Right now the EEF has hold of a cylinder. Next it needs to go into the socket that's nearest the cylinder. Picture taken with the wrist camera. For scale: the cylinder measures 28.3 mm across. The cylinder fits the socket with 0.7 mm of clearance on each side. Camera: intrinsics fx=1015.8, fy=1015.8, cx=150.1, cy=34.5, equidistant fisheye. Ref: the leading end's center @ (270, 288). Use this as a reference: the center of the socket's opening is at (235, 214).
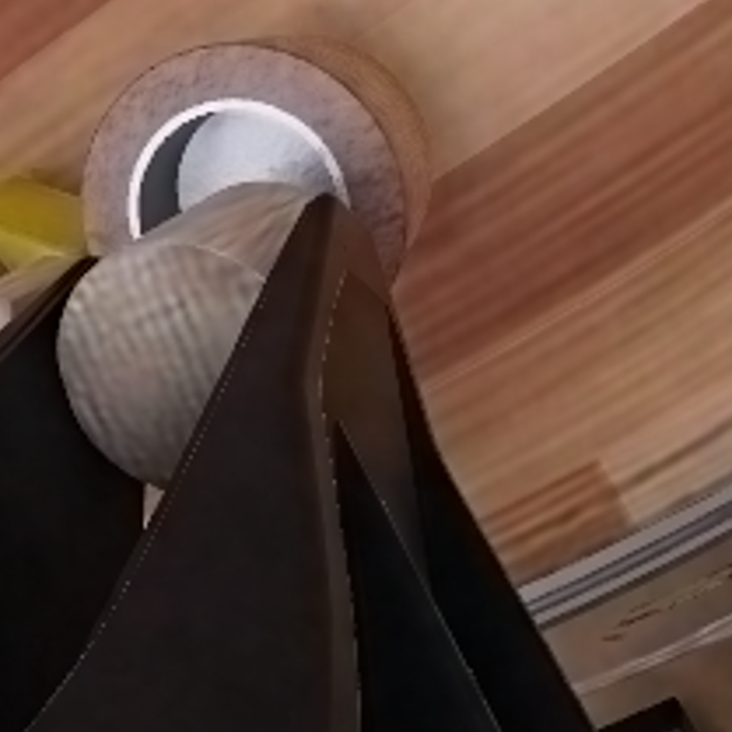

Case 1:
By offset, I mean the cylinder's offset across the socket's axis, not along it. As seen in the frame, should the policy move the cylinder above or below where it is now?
Above
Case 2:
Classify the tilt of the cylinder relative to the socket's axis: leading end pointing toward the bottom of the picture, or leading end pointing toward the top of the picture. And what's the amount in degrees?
2.0° up
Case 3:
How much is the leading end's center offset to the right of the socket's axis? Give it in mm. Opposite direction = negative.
8.7
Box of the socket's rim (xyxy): [137, 109, 339, 314]
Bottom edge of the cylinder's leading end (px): (269, 390)
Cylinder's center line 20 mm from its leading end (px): (215, 342)
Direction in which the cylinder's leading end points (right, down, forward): [0.41, -0.07, 0.91]
